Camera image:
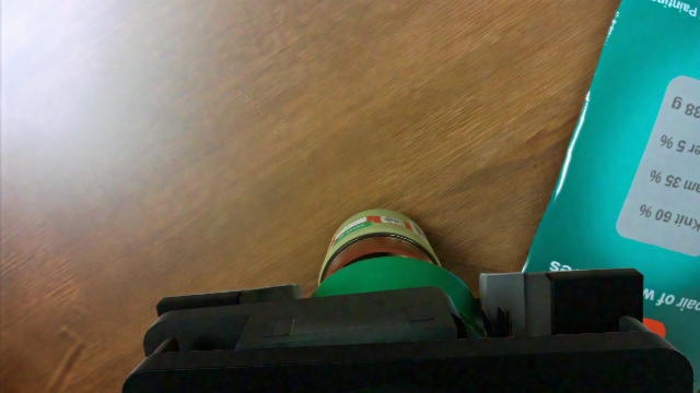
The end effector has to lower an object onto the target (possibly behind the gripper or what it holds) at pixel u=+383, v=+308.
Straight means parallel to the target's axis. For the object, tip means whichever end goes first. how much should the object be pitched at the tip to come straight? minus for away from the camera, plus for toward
-20°
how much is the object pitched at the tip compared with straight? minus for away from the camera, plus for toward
+20°
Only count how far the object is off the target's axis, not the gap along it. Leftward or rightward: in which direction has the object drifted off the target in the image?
Rightward
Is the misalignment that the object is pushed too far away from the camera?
No
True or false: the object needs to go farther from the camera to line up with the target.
True
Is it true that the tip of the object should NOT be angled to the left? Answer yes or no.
no
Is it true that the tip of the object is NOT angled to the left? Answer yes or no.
yes
